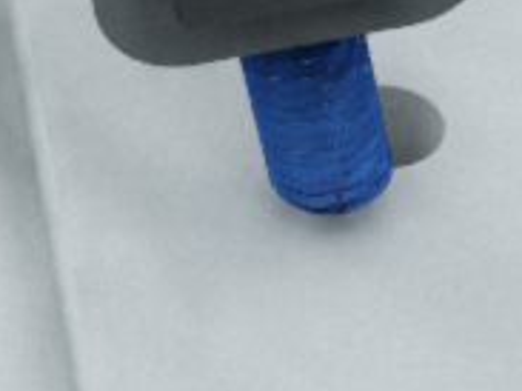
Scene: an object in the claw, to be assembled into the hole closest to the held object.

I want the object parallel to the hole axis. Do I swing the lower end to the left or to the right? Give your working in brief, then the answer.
Lower end at (331, 173)
10 mm back along its center line: (304, 64)
If it were straight, that would be at (331, 53)
The difference has a component of 26.4 px to the left
At about 15.94 px/mm, that's 26.4 / 15.94 = 1.7 mm
Its tail end leans asin(1.7 / 10) = 10° that way, so its lower end points to the right
Final answer: left

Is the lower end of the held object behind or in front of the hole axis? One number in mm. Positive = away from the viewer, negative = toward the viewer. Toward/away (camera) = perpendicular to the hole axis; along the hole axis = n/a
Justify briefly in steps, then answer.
Lower end at (331, 173), hole at (378, 124)
Gap along the axis ≈ 1.7 mm
Pushed straight in, it lands at (331, 192)
Its miss has a component of 69.0 px toward the viewer
Scale that way ≈ 9.66 px/mm
Offset = 69.0 / 9.66 = 7.1 mm
Final answer: -7.1

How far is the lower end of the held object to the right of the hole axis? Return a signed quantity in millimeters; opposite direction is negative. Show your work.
Lower end at (331, 173), hole at (378, 124)
Gap along the axis ≈ 1.7 mm
Pushed straight in, it lands at (331, 192)
Its miss has a component of 46.4 px to the left
Scale that way ≈ 14.93 px/mm
Offset = 46.4 / 14.93 = 3.1 mm
Final answer: -3.1

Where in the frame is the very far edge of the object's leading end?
(331, 128)

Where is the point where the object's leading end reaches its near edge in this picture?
(331, 219)

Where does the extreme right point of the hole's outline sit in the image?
(444, 125)

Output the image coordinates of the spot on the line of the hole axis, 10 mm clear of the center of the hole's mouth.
(380, 7)

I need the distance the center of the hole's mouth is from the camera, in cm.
14.9 cm

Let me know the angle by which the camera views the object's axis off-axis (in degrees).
44°

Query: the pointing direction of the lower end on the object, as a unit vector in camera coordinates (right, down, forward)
[0.25, 0.75, 0.61]
